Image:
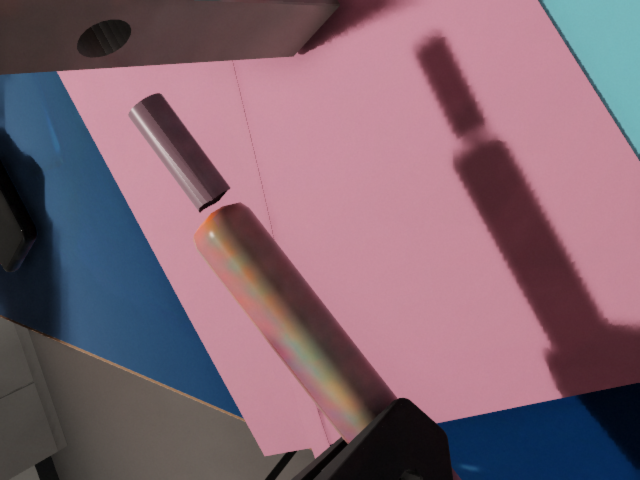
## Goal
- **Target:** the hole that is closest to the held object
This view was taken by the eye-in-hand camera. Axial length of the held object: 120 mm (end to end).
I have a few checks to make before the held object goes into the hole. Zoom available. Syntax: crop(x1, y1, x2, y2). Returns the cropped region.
crop(30, 0, 330, 300)
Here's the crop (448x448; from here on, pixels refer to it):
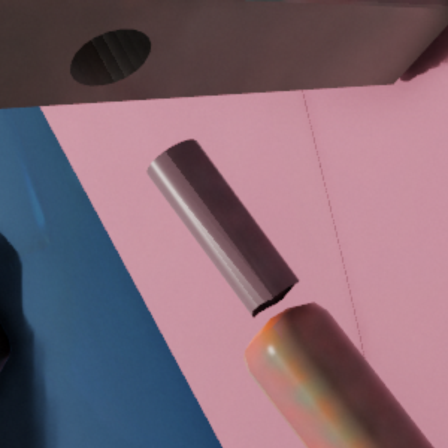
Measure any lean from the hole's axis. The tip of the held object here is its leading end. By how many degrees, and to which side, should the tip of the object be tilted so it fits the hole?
9° to the right
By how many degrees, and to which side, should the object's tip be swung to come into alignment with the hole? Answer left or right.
9 degrees, right
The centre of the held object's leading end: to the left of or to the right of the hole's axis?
right
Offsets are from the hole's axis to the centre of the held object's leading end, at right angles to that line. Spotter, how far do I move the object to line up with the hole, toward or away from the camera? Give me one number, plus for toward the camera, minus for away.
+7.4 mm
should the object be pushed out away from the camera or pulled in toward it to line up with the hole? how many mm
pulled in toward the camera, 7.4 mm
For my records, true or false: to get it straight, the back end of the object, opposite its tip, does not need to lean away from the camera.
True
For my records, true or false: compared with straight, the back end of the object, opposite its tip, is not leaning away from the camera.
False
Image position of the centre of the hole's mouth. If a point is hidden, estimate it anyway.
[111, 58]
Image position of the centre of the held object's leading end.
[171, 157]
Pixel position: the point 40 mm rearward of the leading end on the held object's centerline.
[336, 371]
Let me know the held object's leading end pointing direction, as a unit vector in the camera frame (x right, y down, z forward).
[-0.61, -0.79, -0.01]
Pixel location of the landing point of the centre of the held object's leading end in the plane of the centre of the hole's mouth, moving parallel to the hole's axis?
[129, 81]
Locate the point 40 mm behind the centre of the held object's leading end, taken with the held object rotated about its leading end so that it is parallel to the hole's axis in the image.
[301, 391]
